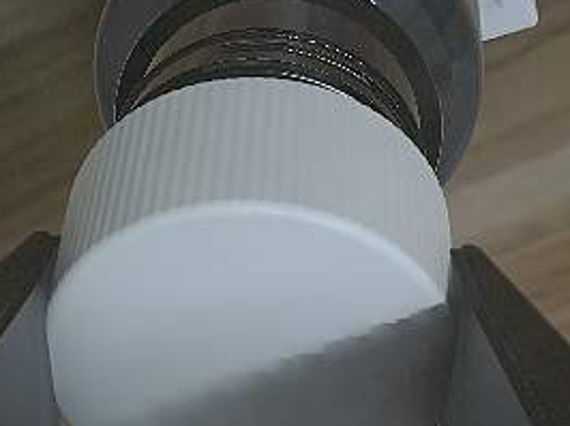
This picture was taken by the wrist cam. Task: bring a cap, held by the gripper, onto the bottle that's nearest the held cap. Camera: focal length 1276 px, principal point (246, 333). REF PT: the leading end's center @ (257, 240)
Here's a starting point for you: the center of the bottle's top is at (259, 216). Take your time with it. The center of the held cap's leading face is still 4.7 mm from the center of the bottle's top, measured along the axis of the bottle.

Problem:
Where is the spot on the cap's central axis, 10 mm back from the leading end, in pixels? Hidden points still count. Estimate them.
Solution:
(253, 308)
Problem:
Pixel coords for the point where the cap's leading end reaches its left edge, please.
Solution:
(67, 212)
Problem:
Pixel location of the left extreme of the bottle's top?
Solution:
(96, 182)
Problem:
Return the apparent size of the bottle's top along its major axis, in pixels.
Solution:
328
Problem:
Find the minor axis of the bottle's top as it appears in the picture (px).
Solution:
280
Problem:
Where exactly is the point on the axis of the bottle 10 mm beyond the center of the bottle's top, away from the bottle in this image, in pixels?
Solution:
(247, 271)
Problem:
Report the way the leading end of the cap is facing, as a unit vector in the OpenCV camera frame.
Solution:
[0.04, -0.69, 0.72]
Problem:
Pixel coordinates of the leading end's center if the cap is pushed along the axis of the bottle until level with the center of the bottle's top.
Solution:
(262, 215)
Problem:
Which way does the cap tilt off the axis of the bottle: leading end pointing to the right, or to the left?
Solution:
left
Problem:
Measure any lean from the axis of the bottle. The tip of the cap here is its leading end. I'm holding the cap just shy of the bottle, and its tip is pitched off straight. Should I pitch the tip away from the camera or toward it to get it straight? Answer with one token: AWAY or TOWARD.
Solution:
AWAY
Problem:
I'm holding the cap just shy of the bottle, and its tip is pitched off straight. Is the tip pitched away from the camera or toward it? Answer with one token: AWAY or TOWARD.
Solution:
TOWARD
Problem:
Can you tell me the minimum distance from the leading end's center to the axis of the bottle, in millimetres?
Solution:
0.3
